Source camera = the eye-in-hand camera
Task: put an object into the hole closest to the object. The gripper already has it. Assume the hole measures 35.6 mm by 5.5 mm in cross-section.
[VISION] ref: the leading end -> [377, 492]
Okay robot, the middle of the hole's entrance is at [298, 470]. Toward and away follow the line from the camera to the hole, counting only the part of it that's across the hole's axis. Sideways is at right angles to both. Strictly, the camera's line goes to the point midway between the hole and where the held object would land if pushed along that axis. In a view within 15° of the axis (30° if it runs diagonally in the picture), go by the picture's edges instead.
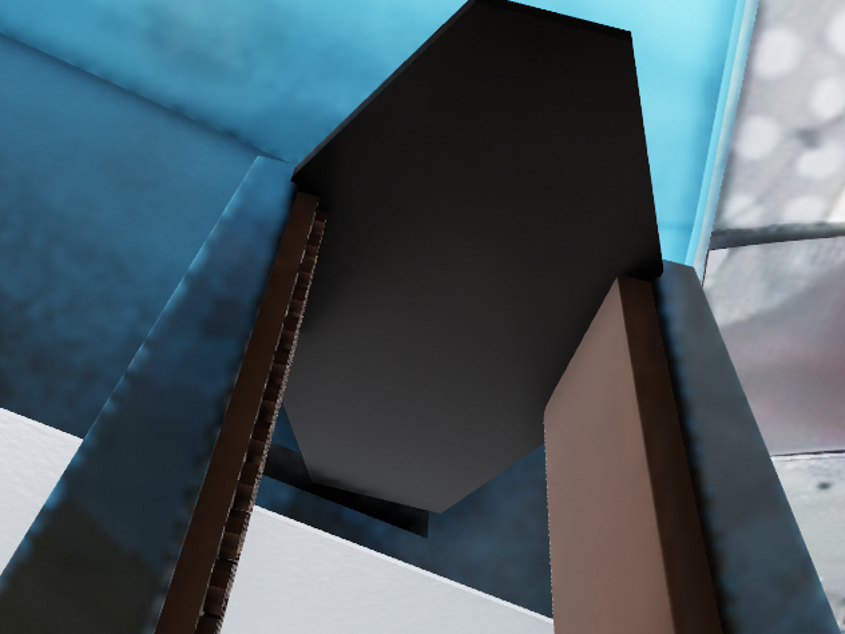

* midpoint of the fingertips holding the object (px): [444, 316]
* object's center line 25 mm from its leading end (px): [427, 358]
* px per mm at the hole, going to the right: 8.2
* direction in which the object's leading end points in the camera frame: [-0.18, 0.68, 0.72]
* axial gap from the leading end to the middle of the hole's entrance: 3 mm
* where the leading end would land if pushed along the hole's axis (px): [367, 506]

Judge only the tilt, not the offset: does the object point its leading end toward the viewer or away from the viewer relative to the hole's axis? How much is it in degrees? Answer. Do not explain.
10.1 degrees away
